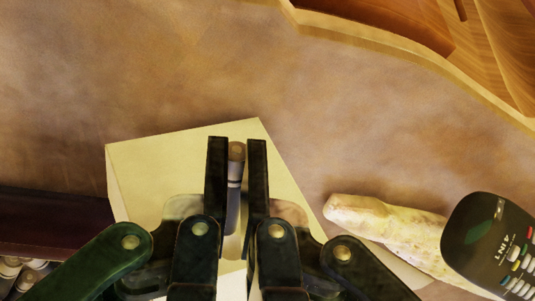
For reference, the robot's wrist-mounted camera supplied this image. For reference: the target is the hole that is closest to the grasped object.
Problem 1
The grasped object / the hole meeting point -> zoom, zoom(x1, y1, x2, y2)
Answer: zoom(150, 150, 270, 270)
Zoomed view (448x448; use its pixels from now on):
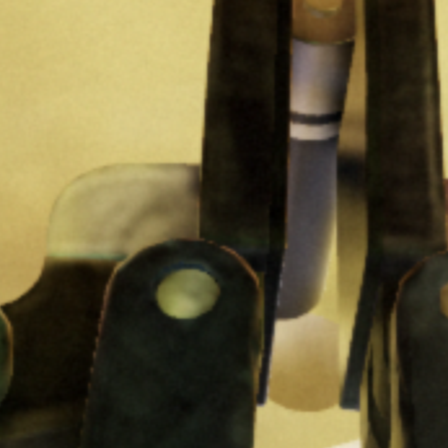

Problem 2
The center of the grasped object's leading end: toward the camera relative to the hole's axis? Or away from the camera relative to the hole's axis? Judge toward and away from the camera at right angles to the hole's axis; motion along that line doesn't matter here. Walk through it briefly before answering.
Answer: Leading end at (277, 285), hole at (305, 361)
Gap along the axis ≈ 7.8 mm
Pushed straight in, it lands at (269, 325)
Its miss has a component of 28.6 px away from the camera
Scale that way ≈ 7.67 px/mm
Offset = 28.6 / 7.67 = 3.7 mm
Answer: away

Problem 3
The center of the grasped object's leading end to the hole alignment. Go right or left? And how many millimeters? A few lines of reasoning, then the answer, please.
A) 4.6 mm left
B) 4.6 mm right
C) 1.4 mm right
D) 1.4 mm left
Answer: Leading end at (277, 285), hole at (305, 361)
Gap along the axis ≈ 7.8 mm
Pushed straight in, it lands at (269, 325)
Its miss has a component of 42.1 px left
Scale that way ≈ 9.08 px/mm
Offset = 42.1 / 9.08 = 4.6 mm
Answer: B

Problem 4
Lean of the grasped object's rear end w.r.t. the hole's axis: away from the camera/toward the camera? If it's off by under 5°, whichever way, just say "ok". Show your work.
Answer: Leading end at (277, 285)
30 mm back along its center line: (307, 100)
If it were straight, that would be at (313, 108)
The difference has a component of 7.2 px away from the camera
At about 7.83 px/mm, that's 7.2 / 7.83 = 0.9 mm
Its rear end leans asin(0.9 / 30) = 2° that way, so its leading end points toward the camera
Answer: ok
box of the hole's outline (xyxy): [247, 313, 361, 411]
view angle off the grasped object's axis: 37°
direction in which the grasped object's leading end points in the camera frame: [-0.15, 0.70, 0.70]
